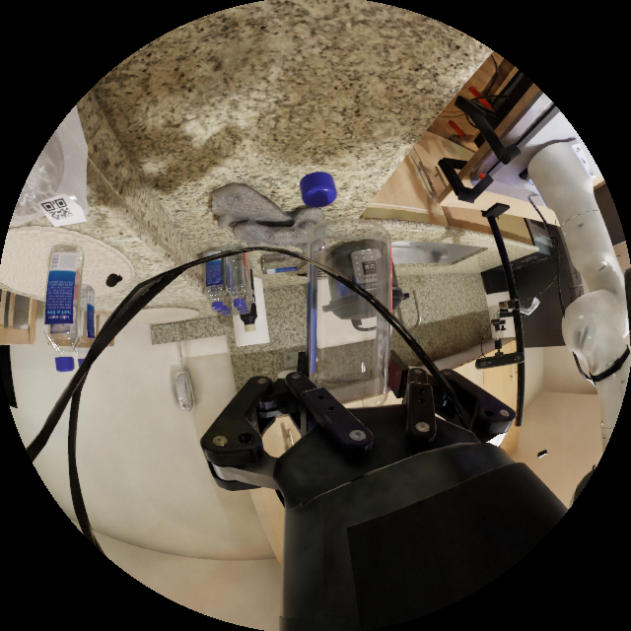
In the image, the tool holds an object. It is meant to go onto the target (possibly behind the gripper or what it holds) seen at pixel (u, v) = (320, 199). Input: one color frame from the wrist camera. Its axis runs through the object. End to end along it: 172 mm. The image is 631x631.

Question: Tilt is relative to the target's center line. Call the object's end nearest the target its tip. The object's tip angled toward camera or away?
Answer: toward
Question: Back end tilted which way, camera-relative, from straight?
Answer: Away from the camera.
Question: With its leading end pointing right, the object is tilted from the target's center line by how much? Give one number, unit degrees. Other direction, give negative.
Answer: 11
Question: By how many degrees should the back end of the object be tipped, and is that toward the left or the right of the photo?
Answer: 11°, toward the right.
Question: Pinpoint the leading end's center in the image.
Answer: (348, 229)
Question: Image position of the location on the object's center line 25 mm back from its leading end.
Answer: (348, 260)
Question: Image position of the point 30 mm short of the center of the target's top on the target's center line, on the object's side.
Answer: (326, 229)
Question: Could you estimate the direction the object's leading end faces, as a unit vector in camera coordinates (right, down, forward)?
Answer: [0.01, -1.00, -0.02]
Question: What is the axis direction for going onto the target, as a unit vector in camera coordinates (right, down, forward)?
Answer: [-0.15, -0.98, 0.10]
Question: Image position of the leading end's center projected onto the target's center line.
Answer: (327, 233)
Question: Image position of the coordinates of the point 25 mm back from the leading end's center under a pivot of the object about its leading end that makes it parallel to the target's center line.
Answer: (354, 258)
